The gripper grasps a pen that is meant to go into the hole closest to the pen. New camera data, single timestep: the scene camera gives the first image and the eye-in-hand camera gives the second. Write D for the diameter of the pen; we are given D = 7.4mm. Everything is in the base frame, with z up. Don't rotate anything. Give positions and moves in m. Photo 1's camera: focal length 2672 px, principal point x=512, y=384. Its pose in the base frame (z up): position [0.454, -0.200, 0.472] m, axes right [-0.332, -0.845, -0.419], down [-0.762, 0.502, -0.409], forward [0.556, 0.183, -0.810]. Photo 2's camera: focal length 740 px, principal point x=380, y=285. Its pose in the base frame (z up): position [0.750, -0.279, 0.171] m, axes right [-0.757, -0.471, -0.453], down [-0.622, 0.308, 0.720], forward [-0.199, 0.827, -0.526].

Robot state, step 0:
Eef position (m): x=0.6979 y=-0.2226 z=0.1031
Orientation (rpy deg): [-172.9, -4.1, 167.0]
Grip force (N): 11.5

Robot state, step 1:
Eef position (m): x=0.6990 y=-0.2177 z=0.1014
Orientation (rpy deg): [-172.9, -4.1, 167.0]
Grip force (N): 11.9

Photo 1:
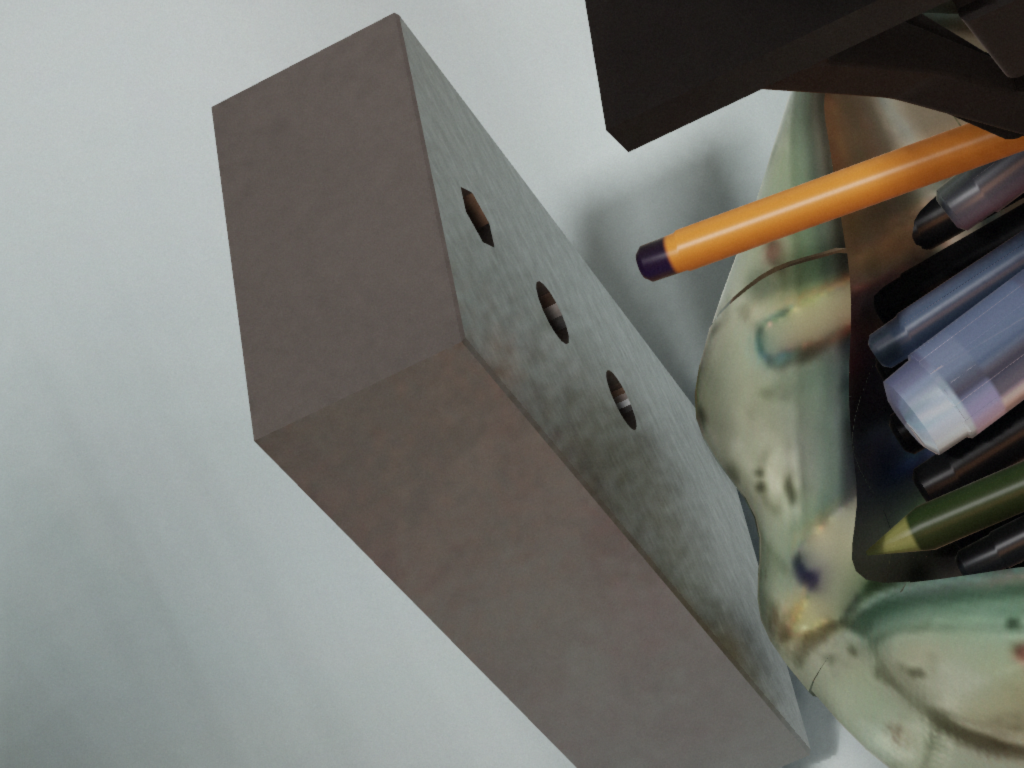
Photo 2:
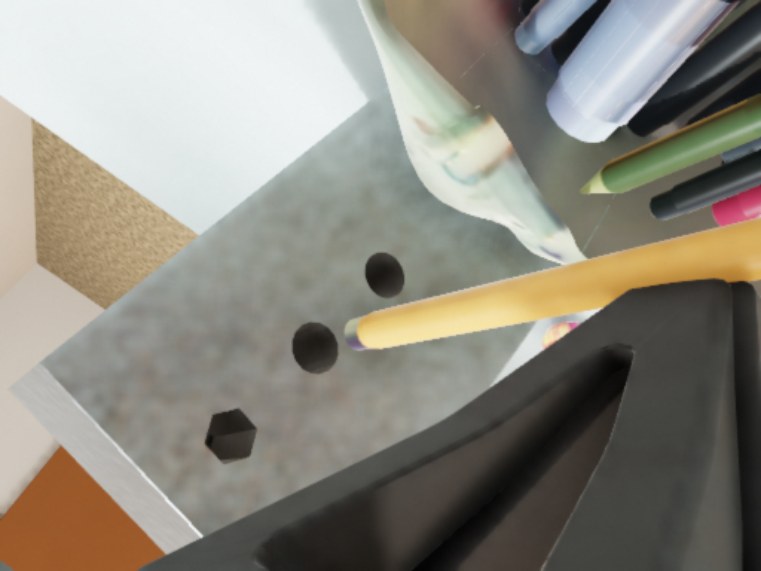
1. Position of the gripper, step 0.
x=0.6979 y=-0.2226 z=0.1031

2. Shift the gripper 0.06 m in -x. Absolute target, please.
x=0.6390 y=-0.2177 z=0.1014
